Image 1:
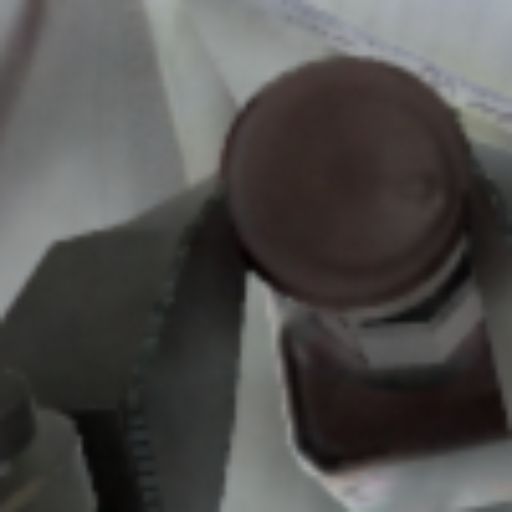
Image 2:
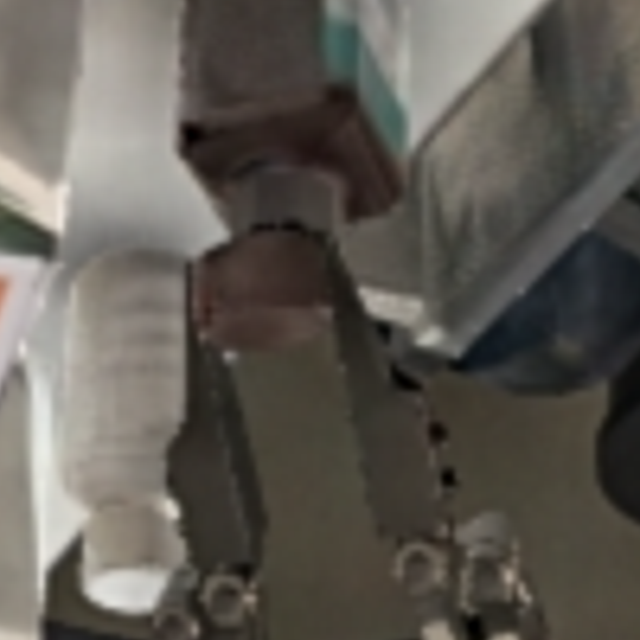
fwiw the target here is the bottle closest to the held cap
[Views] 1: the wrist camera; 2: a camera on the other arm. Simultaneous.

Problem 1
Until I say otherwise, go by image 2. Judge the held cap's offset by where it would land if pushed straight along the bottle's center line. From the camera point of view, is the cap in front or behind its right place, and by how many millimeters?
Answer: In front, 3.7 mm

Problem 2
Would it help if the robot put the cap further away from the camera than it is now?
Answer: Yes

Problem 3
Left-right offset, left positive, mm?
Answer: 4.7 mm

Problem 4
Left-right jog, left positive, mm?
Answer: -4.7 mm

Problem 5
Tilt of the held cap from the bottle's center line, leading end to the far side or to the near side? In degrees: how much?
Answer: Near side, 13°

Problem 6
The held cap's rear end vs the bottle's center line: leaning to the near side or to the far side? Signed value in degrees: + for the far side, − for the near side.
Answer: +13

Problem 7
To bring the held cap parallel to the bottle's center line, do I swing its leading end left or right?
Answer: Right
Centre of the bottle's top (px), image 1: (392, 250)
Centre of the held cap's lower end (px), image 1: (355, 204)
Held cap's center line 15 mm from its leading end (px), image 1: (345, 175)
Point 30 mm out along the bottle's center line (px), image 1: (359, 124)
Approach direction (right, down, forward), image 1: [0.20, 0.48, 0.86]
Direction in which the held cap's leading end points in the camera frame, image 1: [0.13, 0.25, 0.96]
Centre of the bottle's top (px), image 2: (286, 252)
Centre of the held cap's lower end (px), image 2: (262, 258)
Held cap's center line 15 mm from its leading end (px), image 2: (269, 330)
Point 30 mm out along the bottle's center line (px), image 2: (284, 382)
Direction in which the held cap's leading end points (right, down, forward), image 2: [-0.08, -0.96, 0.26]
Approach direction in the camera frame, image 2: [0.04, -0.88, 0.47]
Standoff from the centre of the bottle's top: 3.9 mm
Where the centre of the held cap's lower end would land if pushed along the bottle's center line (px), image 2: (262, 241)
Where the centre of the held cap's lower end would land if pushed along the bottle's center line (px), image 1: (359, 218)

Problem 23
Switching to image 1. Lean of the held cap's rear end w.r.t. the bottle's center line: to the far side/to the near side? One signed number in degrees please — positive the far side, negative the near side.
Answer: -15

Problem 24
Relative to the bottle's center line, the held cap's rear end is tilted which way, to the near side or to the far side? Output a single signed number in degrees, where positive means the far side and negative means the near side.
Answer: -15
